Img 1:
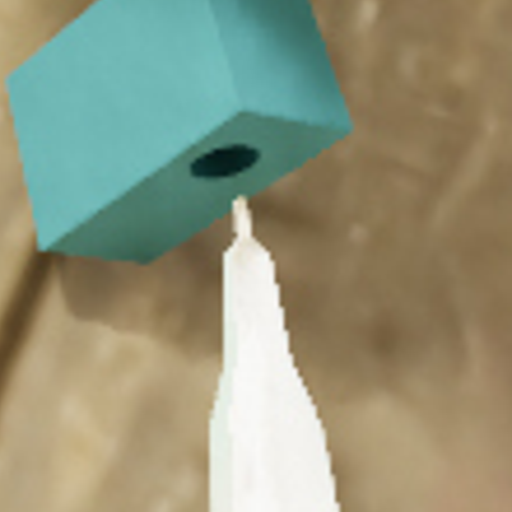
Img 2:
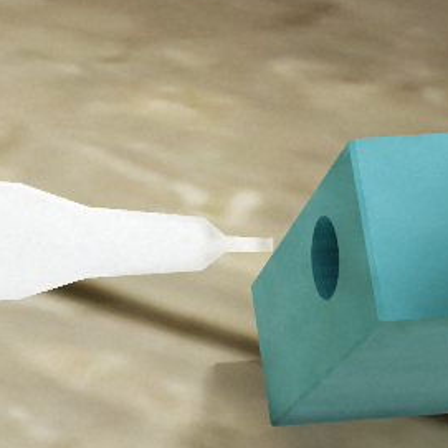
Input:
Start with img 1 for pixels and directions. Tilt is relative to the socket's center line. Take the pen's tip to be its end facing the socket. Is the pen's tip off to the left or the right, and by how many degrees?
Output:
The right, 9°
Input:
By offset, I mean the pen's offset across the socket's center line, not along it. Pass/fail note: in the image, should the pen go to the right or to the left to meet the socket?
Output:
To the left
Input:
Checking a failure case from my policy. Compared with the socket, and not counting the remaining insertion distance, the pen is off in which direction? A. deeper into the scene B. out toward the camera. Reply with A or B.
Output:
B
